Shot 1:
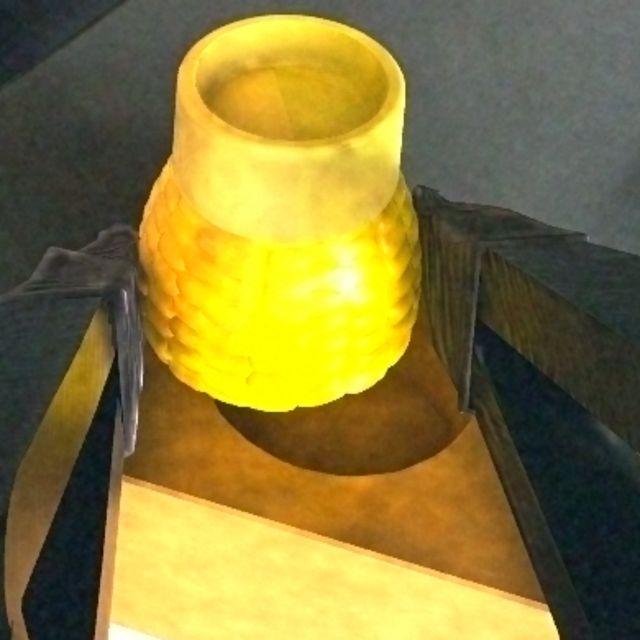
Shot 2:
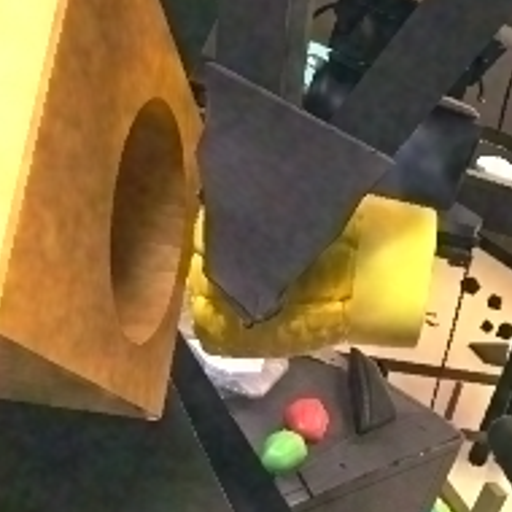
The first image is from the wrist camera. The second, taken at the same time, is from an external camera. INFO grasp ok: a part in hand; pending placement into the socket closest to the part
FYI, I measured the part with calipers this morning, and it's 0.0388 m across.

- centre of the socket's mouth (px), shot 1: (341, 356)
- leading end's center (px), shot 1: (274, 304)
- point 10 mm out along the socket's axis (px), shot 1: (348, 310)
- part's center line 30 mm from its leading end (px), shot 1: (286, 138)
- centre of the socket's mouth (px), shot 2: (153, 224)
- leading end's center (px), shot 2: (213, 249)
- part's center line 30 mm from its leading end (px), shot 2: (377, 273)
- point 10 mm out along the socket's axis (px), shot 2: (213, 234)
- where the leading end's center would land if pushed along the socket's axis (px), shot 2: (167, 241)
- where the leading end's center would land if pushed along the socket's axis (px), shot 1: (271, 342)
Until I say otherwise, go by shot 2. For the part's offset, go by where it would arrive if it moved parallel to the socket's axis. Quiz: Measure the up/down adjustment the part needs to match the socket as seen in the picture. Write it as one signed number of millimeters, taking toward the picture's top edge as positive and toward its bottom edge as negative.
+2.5 mm
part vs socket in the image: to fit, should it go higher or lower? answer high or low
high
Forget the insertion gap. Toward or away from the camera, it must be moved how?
Toward the camera
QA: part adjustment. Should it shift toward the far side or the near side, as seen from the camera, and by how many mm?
Near side, 9.9 mm
